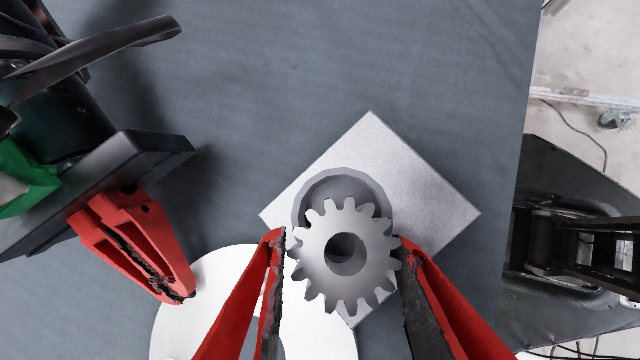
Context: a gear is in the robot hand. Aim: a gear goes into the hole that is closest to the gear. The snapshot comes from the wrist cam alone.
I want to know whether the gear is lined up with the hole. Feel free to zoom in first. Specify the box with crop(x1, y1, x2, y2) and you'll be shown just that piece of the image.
crop(220, 80, 500, 360)
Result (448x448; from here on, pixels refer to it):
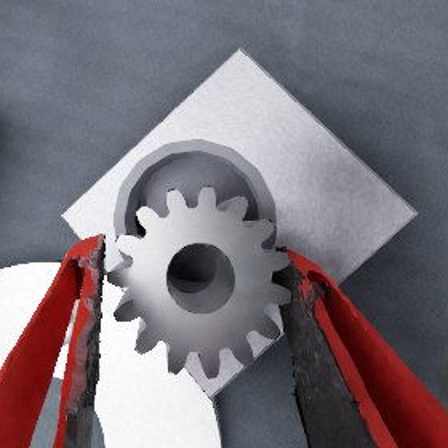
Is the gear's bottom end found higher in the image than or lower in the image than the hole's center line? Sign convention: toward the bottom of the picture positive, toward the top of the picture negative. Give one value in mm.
13.4
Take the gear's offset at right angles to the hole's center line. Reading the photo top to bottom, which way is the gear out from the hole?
Toward the bottom
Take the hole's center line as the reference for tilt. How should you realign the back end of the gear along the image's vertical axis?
Tilt it down
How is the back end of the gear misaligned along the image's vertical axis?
Tilted up
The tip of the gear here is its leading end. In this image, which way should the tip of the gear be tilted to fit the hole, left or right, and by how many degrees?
Right, 10 degrees
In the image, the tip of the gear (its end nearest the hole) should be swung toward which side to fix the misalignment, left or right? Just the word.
right
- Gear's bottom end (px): (190, 266)
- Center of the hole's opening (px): (192, 219)
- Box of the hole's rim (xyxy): [124, 151, 263, 291]
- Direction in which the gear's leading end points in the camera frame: [-0.01, 0.18, 0.98]
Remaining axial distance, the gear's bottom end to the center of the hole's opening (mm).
Unclear when looking along the axis: probably 4 to 17 mm. A side view would settle it.
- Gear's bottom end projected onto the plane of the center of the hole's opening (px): (192, 262)
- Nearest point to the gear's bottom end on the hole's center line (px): (190, 220)
